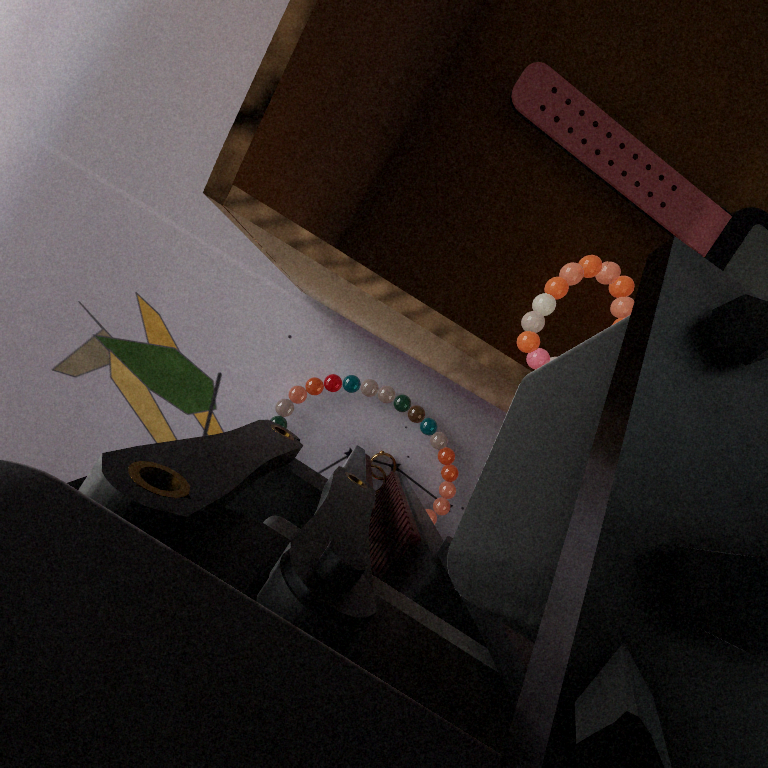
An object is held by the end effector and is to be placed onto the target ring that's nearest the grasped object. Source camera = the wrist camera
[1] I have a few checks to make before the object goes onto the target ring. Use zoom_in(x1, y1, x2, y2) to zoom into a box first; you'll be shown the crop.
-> zoom_in(330, 420, 430, 520)
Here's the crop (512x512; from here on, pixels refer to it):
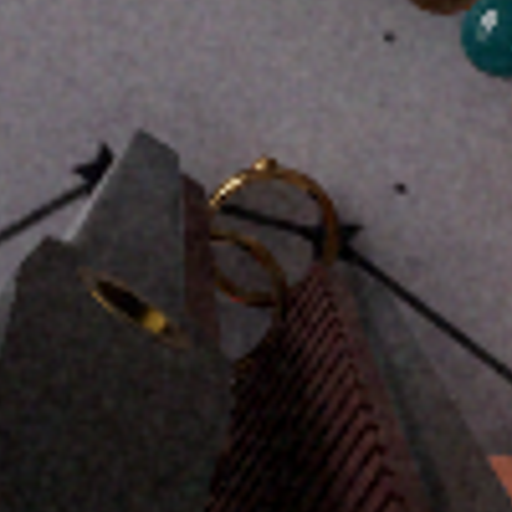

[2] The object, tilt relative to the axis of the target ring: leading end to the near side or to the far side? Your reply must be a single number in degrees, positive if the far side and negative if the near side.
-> +7
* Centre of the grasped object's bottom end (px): [217, 301]

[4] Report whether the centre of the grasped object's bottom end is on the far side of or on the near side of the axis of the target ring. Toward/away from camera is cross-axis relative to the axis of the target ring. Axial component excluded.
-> Far side

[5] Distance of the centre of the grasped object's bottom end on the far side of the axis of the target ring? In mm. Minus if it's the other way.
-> +2.9
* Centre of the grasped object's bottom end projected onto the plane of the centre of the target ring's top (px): [214, 281]
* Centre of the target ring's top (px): [269, 235]
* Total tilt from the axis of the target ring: 7 deg
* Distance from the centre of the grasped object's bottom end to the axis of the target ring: 6.2 mm
